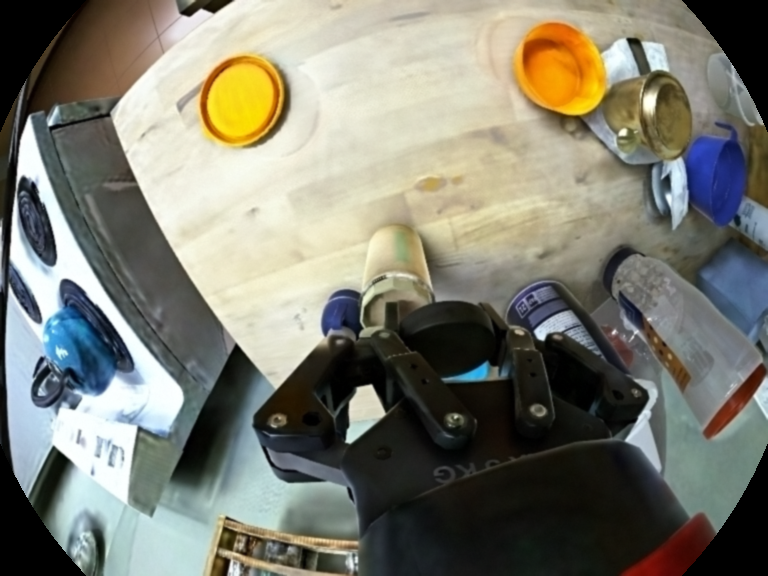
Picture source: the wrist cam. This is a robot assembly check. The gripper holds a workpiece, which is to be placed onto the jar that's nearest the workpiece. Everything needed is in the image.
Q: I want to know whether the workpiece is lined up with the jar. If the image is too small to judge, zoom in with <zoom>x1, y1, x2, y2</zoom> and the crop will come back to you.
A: <zoom>310, 190, 540, 420</zoom>
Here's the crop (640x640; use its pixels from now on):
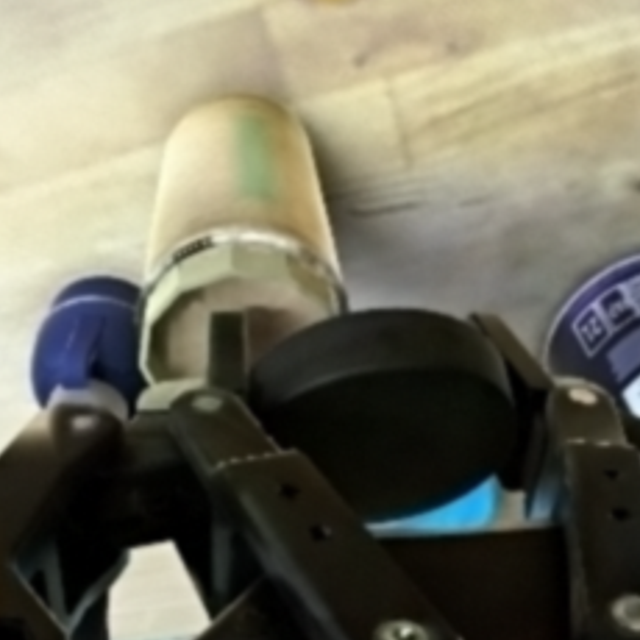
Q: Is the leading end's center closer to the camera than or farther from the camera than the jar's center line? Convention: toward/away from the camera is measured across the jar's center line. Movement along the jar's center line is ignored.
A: closer
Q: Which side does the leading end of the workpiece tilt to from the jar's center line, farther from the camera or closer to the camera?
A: closer
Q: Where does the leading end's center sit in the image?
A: (373, 399)
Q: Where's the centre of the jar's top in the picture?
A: (242, 358)
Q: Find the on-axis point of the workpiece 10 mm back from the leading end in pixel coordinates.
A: (379, 443)
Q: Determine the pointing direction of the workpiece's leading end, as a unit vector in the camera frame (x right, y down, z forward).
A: [0.02, -0.68, 0.73]
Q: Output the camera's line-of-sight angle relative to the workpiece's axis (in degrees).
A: 53°
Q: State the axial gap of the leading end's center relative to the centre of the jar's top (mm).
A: 20.8 mm
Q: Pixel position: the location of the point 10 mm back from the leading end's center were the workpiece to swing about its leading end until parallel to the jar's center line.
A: (380, 437)
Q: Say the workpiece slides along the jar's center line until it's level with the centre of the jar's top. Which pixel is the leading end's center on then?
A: (359, 332)
